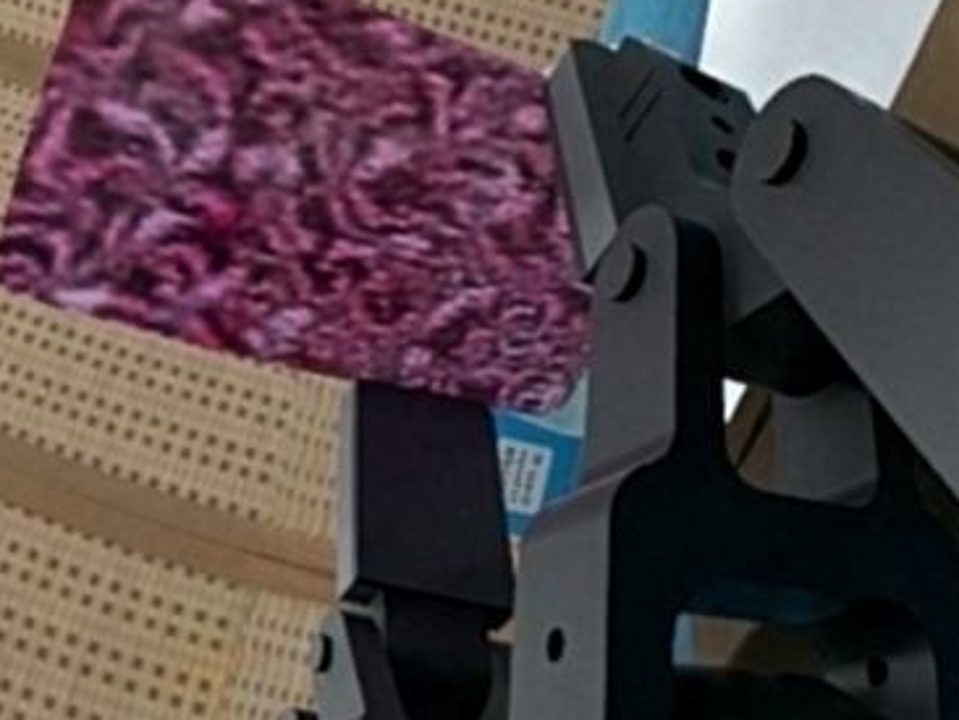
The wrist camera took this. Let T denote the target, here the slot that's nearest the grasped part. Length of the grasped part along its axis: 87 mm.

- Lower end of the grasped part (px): (648, 293)
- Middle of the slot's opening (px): (802, 343)

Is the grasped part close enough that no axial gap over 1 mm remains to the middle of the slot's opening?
No
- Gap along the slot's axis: 14.0 mm
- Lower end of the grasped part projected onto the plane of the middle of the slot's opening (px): (738, 314)
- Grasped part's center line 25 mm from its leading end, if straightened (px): (479, 249)

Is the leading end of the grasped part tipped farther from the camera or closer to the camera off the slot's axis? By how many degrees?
23 degrees farther

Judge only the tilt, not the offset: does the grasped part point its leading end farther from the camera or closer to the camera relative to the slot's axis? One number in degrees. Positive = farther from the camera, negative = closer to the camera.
23

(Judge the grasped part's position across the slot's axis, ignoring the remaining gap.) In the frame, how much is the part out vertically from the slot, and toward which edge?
2.0 mm, toward the top edge

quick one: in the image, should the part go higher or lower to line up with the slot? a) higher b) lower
b

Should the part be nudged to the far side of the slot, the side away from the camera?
No

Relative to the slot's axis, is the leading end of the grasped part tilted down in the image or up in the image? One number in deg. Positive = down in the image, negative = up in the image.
-1
